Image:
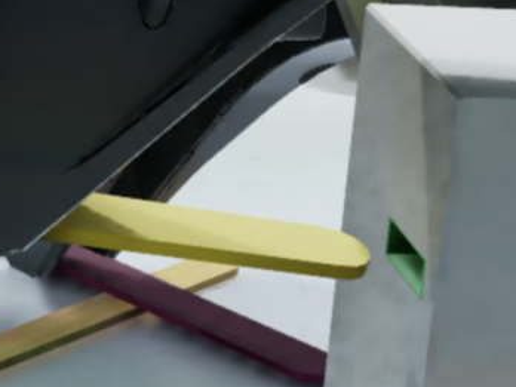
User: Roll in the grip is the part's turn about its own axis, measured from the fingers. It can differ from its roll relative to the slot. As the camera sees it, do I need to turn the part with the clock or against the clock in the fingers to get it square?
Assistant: against
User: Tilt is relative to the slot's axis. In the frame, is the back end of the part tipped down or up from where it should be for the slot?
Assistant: up
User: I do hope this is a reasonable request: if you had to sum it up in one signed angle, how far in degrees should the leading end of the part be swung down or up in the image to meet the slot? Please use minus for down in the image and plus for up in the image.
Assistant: +6.7°
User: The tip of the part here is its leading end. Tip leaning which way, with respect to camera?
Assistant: Away from the camera.
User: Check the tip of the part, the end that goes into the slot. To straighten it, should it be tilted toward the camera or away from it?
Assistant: Toward the camera
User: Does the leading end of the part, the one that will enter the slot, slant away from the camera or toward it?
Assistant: away
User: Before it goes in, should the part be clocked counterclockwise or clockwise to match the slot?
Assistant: counterclockwise
